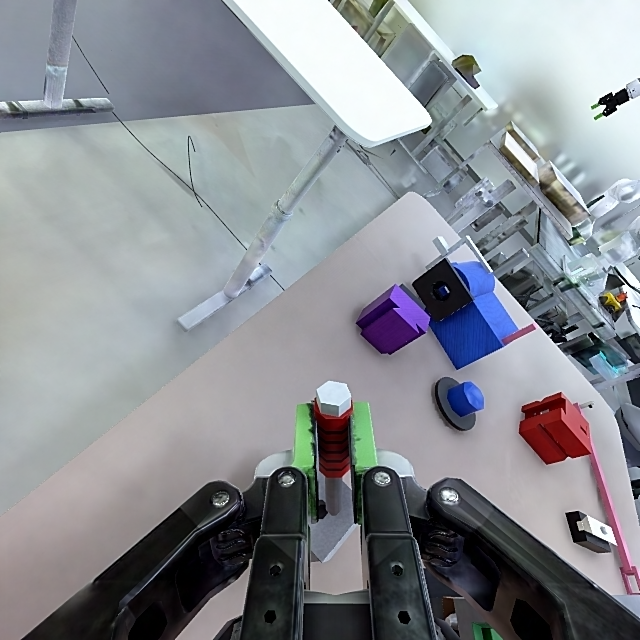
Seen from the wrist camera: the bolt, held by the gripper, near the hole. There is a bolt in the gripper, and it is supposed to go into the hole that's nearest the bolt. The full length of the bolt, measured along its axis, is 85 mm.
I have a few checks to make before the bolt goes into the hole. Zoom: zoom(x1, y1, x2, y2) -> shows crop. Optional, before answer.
zoom(280, 440, 380, 540)
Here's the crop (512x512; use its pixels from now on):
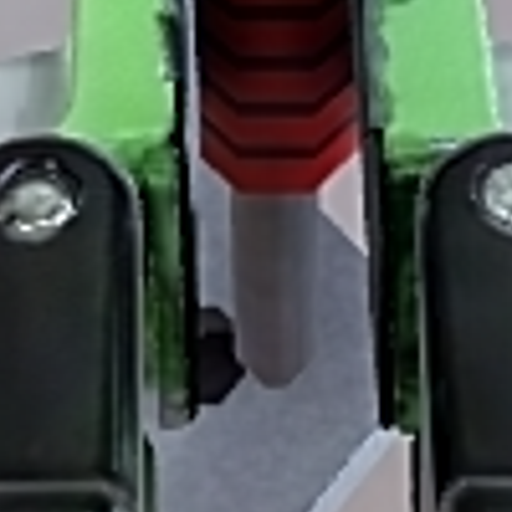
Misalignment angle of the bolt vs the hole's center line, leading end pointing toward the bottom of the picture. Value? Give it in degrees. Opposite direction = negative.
24
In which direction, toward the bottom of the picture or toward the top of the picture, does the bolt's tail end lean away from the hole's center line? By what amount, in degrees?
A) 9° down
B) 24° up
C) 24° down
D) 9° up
B
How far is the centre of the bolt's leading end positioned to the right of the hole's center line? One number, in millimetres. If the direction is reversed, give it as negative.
8.2
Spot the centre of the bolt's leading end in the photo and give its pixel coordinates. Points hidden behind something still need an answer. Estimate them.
(275, 365)
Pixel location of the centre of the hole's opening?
(200, 355)
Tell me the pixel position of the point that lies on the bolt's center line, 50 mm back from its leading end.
(274, 51)
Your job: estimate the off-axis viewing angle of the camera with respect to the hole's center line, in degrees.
7°
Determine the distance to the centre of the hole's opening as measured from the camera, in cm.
22.3 cm
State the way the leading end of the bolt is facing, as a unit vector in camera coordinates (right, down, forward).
[0.02, 0.82, 0.57]
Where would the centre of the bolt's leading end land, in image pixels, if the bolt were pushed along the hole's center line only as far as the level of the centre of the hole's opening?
(280, 371)
